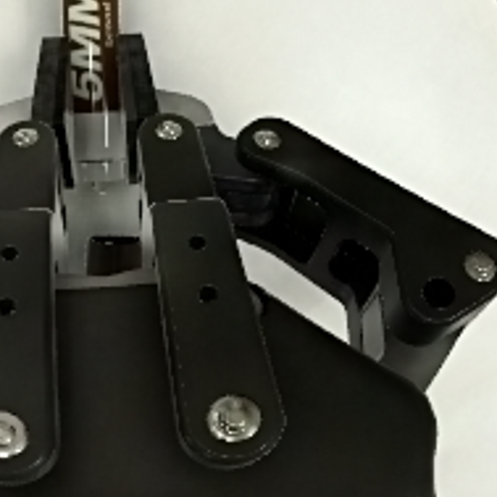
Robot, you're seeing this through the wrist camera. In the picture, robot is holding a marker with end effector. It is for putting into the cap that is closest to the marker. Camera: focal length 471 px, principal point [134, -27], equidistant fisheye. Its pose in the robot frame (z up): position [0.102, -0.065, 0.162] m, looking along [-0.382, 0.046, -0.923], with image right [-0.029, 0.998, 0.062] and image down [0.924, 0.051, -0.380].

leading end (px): [101, 193]
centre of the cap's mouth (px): [115, 239]
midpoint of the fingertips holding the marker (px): [93, 66]
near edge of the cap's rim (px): [115, 243]
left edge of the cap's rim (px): [89, 238]
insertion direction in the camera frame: [-0.03, 0.92, -0.39]
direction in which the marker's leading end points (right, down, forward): [0.07, 0.94, -0.33]
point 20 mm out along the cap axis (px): [117, 171]
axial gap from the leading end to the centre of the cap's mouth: 13.7 mm
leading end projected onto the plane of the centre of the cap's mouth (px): [99, 240]
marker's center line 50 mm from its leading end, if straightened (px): [108, 21]
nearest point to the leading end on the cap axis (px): [117, 193]

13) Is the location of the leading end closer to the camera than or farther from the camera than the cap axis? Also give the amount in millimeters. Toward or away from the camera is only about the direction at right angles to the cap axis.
Unclear from this view: probably between 7.0 mm closer and 13.0 mm farther. A closer look or another angle would help.

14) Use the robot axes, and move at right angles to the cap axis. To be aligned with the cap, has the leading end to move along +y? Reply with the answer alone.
yes

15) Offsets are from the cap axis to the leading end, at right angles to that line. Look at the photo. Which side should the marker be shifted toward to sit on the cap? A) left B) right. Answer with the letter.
B

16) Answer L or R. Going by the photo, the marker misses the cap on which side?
L

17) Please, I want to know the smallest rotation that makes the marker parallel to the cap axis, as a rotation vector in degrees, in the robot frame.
[0, -3, -6]

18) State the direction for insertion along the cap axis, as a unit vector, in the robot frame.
[1.00, 0.00, 0.00]

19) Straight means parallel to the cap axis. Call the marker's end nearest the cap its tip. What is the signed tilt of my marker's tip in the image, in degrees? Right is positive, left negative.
5.9°
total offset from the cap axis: 5.3 mm
